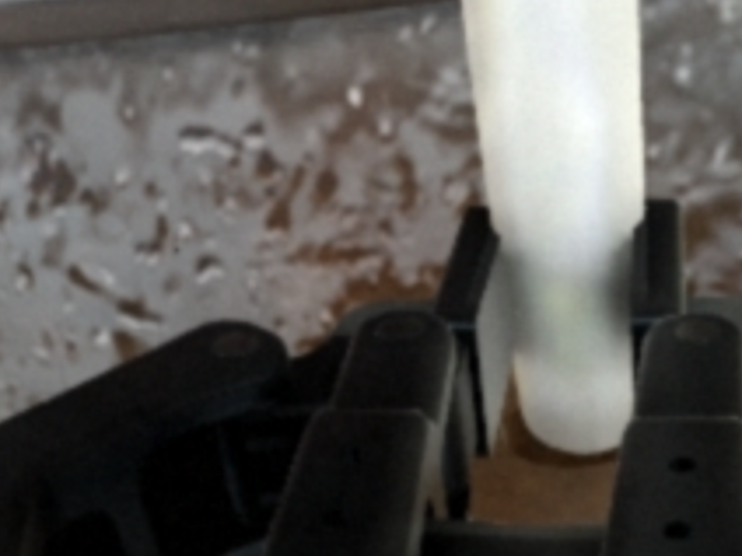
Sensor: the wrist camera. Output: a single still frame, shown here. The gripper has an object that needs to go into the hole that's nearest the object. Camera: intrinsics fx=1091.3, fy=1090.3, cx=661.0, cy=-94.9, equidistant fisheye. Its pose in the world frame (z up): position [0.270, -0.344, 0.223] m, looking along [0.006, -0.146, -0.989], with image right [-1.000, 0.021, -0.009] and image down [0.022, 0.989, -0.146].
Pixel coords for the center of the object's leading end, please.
(586, 403)
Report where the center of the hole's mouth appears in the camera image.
(577, 426)
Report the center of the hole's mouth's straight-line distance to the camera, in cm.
20.1 cm
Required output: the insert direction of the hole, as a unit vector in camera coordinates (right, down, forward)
[0.06, 1.00, 0.07]
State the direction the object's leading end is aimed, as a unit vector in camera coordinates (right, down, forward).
[0.02, 0.90, 0.43]
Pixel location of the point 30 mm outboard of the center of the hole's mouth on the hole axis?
(563, 277)
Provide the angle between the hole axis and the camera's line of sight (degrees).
59 degrees
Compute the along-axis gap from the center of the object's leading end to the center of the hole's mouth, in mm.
7.8 mm
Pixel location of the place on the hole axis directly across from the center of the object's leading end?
(574, 390)
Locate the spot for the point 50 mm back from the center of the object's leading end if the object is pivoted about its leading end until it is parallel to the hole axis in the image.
(562, 128)
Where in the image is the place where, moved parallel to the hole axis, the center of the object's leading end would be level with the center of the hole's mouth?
(589, 441)
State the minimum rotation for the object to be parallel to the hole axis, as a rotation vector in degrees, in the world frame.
[22, 1, 2]
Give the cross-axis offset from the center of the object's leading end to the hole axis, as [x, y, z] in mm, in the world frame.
[2.5, -1.0, -5.0]
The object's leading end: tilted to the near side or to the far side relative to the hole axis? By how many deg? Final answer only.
far side, 22 degrees
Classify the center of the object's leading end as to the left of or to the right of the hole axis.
right
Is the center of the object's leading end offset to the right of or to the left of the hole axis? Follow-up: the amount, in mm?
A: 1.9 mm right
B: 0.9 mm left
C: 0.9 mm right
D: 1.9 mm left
A
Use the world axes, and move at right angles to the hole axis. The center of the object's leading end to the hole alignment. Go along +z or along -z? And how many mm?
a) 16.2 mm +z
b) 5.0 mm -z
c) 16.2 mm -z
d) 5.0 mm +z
b
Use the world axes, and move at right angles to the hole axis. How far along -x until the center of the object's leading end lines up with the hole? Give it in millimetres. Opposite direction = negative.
-2.5
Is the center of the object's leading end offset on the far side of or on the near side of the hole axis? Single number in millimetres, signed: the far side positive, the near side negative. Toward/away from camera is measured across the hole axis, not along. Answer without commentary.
-5.4
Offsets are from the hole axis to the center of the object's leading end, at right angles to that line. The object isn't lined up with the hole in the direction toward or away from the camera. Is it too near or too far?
Too near
